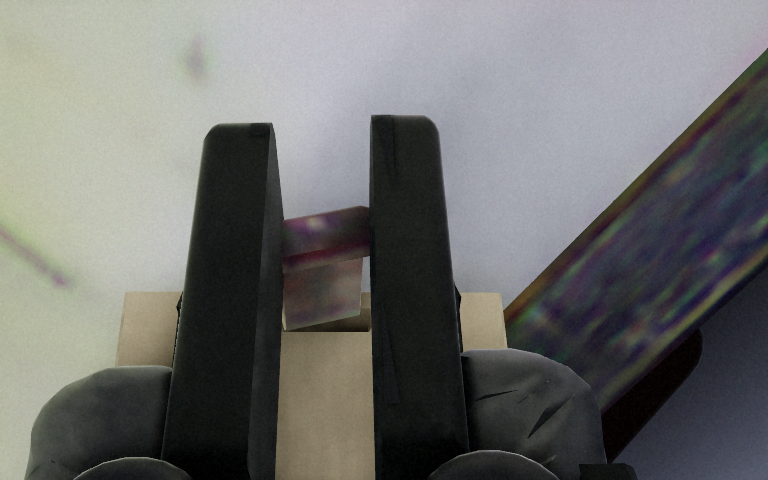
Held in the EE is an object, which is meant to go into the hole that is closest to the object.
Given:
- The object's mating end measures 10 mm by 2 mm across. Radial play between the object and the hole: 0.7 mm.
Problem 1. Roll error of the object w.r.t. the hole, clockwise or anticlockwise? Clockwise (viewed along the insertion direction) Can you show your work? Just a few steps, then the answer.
Across its leading end, its midline runs from (283, 325) to (358, 309)
Matched to the hole, that would run from (282, 317) to (360, 317)
So it's rolled about 14° anticlockwise
Final answer: anticlockwise

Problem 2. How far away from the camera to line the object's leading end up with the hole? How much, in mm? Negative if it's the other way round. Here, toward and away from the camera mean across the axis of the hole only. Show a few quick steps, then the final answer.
Leading end at (321, 317), hole at (326, 320)
Gap along the axis ≈ 1.0 mm
Pushed straight in, it lands at (321, 321)
Its miss has a component of 1.2 px nearer to the camera
Scale that way ≈ 6.81 px/mm
Offset = 1.2 / 6.81 = 0.2 mm
Final answer: 0.2

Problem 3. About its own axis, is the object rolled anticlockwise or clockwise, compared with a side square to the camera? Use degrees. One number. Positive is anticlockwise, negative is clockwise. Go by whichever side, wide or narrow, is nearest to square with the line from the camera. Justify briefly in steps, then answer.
Across its leading end, its midline runs from (283, 325) to (358, 309)
Square to the camera, that would run from (282, 318) to (360, 317)
So it's rolled about 13° anticlockwise
Final answer: 13

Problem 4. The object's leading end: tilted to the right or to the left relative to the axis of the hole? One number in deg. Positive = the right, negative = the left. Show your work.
Leading end at (321, 317)
20 mm back along its center line: (320, 225)
If it were straight, that would be at (322, 231)
The difference has a component of 2.4 px to the left
At about 9.03 px/mm, that's 2.4 / 9.03 = 0.3 mm
Its rear end leans asin(0.3 / 20) = 1° that way, so its leading end points to the right
Final answer: 1

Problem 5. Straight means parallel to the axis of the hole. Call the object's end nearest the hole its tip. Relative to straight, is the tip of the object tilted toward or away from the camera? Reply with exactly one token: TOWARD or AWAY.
TOWARD

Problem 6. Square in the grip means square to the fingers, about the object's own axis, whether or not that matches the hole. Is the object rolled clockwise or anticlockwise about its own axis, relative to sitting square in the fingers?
anticlockwise

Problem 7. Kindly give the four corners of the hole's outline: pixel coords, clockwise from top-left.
(282, 308), (370, 308), (371, 332), (281, 332)

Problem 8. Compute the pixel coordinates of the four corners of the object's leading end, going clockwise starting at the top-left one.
(281, 319), (356, 303), (360, 316), (284, 332)

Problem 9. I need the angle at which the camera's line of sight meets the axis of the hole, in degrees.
28

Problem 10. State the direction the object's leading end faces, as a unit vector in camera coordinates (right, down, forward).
[-0.05, 0.58, 0.81]
